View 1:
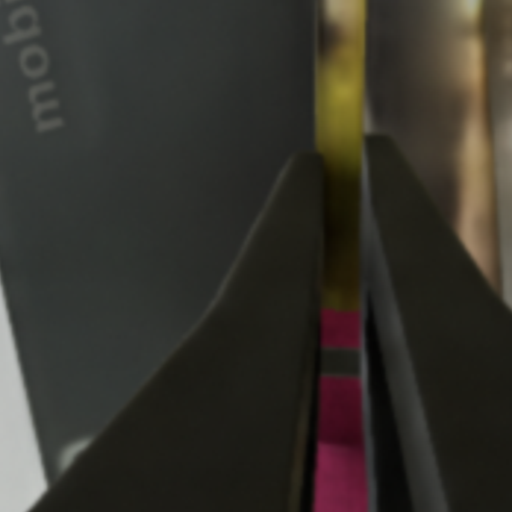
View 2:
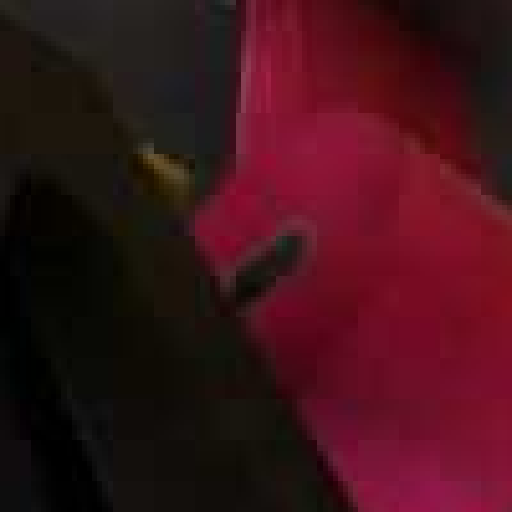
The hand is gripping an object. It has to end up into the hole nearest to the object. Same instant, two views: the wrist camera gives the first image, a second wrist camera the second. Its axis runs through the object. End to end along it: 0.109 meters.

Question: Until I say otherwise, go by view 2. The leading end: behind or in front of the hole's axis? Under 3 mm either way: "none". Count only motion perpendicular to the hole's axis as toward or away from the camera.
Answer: none

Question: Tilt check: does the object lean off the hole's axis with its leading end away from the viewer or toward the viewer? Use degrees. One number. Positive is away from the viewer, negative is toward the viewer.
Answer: +2
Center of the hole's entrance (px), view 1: (341, 362)
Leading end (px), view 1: (340, 304)
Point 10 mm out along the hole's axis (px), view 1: (343, 289)
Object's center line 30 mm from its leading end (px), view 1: (345, 76)
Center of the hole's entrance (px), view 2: (267, 270)
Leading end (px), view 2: (163, 206)
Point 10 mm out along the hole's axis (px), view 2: (143, 185)
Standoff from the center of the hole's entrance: 8 mm
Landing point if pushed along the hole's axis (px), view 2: (264, 274)
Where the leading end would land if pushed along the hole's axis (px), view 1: (338, 363)
